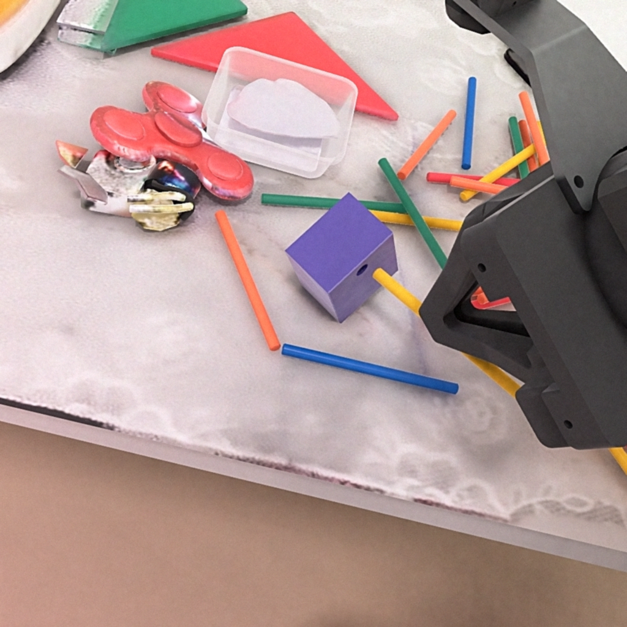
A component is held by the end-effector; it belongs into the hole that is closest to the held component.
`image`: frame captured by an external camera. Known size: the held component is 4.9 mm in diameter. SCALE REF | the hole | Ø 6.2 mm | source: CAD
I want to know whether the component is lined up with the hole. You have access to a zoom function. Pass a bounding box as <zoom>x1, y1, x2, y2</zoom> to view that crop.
<zoom>320, 230, 430, 340</zoom>
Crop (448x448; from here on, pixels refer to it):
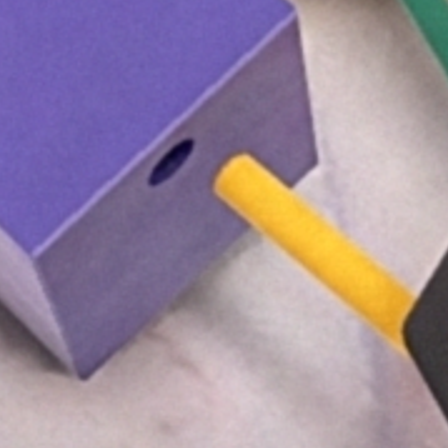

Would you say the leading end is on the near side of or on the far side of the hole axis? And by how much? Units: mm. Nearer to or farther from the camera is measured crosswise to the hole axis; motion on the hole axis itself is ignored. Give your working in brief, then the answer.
Leading end at (229, 171), hole at (171, 162)
Gap along the axis ≈ 4.5 mm
Pushed straight in, it lands at (196, 140)
Its miss has a component of 3.1 px to the far side
Scale that way ≈ 3.23 px/mm
Offset = 3.1 / 3.23 = 1.0 mm
Answer: 1.0 mm to the far side

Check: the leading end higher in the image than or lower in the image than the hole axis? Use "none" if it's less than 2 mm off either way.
higher

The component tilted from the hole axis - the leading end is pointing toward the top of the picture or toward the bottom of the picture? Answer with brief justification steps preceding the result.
Leading end at (229, 171)
20 mm back along its center line: (382, 301)
If it were straight, that would be at (376, 311)
The difference has a component of 11.0 px toward the top of the picture
At about 10.71 px/mm, that's 11.0 / 10.71 = 1.0 mm
Its tail end leans asin(1.0 / 20) = 3° that way, so its leading end points toward the bottom of the picture
Answer: down

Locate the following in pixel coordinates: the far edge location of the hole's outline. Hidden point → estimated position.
(178, 169)

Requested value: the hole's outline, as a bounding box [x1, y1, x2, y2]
[148, 138, 194, 186]

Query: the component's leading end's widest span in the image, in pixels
50

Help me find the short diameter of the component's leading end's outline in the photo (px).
17

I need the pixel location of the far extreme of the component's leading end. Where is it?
(235, 177)
